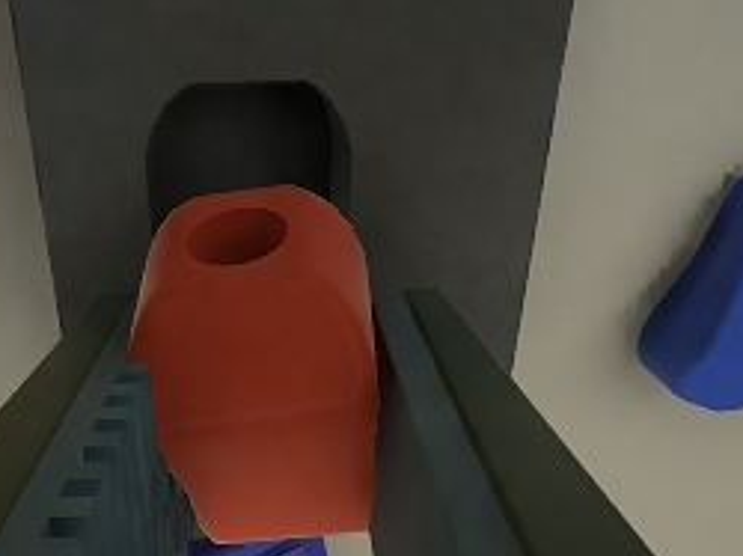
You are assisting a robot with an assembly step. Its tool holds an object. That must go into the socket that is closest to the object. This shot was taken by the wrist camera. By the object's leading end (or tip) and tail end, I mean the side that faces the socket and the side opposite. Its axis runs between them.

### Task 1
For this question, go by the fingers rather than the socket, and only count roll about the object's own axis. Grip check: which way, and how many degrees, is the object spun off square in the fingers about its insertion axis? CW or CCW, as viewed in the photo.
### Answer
CCW 8°
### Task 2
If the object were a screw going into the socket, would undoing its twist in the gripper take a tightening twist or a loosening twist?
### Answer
It would take a tightening twist of 8 degrees.
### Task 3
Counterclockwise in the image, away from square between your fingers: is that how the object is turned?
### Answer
Yes
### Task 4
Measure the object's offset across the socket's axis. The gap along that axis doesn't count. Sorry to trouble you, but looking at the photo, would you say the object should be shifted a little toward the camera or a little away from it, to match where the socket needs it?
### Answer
toward
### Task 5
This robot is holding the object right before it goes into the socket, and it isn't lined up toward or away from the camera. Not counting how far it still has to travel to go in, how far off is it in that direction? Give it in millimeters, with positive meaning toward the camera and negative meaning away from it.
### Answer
-2.9 mm
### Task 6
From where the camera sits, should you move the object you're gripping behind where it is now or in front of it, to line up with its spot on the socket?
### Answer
In front
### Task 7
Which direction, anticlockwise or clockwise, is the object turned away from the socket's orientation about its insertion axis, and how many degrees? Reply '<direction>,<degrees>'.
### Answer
anticlockwise,10
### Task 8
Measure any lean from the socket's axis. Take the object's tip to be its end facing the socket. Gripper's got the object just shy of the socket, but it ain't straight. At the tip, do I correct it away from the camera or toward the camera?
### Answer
Away
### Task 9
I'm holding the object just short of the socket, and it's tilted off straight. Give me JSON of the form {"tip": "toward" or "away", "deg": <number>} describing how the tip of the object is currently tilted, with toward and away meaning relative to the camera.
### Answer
{"tip": "toward", "deg": 11}
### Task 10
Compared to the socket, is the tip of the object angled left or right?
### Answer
Right.
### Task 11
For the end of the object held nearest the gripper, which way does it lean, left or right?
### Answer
left
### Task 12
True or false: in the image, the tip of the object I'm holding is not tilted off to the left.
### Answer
True
